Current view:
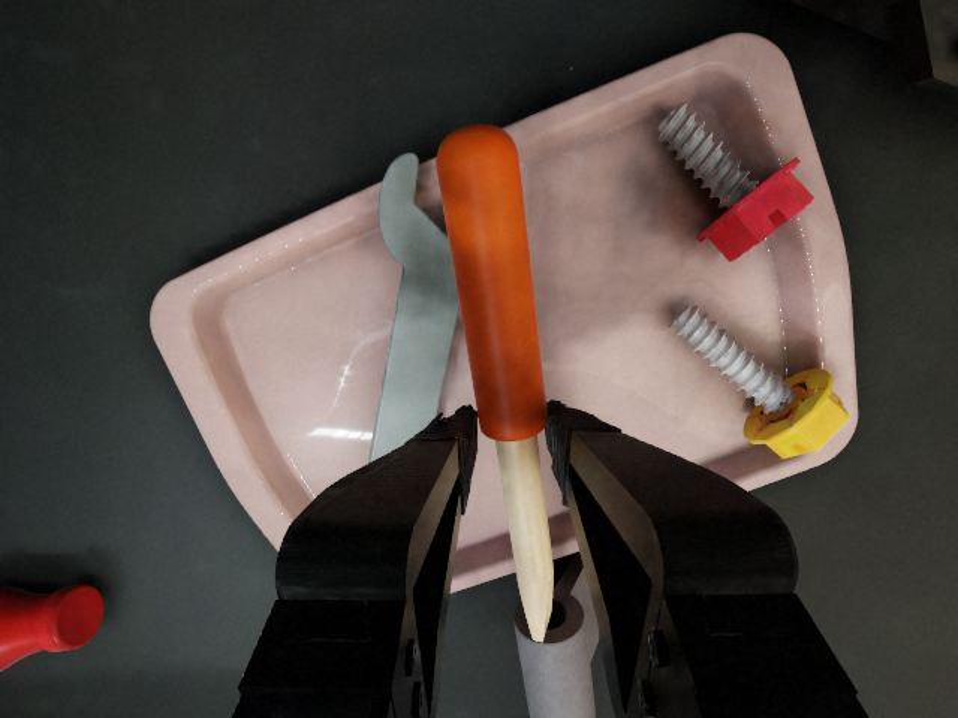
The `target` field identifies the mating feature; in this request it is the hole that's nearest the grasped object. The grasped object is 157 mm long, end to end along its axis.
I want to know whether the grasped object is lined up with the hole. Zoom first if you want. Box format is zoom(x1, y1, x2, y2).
zoom(440, 498, 660, 718)
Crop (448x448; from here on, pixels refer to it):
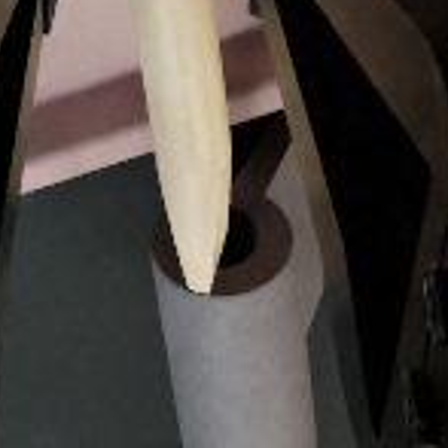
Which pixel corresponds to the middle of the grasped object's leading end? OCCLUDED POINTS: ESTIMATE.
[208, 260]
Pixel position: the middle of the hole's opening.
[220, 236]
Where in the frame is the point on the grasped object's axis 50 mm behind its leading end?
[174, 14]
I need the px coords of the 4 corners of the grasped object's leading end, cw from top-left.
[206, 227], [228, 231], [210, 296], [187, 291]
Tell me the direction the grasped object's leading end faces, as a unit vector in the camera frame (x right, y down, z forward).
[0.15, 0.93, 0.34]
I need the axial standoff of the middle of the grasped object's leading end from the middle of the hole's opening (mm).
3.7 mm
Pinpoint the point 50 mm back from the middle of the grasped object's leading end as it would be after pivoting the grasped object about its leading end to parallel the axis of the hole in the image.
[171, 3]
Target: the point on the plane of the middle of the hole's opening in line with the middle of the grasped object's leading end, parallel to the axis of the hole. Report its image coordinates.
[211, 278]
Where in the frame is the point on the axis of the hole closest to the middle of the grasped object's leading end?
[218, 219]
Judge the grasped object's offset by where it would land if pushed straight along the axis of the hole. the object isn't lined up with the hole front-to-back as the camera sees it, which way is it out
forward, toward the camera
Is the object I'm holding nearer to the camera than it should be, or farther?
It's nearer than it should be.
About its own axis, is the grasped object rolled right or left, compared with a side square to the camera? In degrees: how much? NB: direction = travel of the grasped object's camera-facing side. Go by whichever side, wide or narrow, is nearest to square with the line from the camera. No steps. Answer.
Left, 21 deg
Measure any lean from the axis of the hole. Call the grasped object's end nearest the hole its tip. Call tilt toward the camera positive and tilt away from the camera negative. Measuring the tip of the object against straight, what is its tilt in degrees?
-3°
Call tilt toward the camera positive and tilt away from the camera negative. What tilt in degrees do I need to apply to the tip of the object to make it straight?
+3°
